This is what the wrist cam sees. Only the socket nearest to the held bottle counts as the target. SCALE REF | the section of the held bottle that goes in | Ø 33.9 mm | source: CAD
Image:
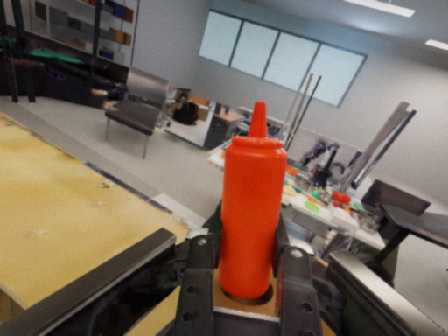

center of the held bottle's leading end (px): (243, 279)
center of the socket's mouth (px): (245, 285)
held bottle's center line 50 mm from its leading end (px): (250, 208)
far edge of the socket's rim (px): (247, 270)
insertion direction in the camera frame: [-0.10, 0.99, 0.09]
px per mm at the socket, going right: 1.6
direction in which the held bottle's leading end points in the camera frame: [-0.06, 0.97, 0.23]
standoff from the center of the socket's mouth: 4 mm
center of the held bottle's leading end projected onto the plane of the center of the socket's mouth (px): (242, 284)
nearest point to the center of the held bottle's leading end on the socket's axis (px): (246, 280)
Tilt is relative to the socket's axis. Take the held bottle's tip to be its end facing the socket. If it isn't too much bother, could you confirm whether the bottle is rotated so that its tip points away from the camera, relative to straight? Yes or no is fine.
Yes
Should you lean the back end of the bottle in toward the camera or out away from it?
away
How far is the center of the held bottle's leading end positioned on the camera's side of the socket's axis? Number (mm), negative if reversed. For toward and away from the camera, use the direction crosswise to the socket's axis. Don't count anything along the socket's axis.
0
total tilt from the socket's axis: 8.7 deg
